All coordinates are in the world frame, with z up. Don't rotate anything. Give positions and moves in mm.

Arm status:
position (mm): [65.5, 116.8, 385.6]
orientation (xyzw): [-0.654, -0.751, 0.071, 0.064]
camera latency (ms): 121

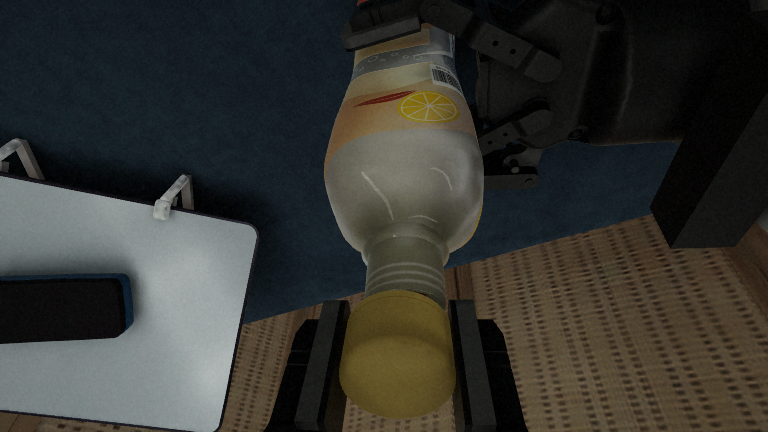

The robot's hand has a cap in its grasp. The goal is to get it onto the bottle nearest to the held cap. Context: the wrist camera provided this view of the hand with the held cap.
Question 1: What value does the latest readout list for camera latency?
121 ms
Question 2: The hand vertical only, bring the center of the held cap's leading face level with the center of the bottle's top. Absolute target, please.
[65.5, 116.8, 377.8]
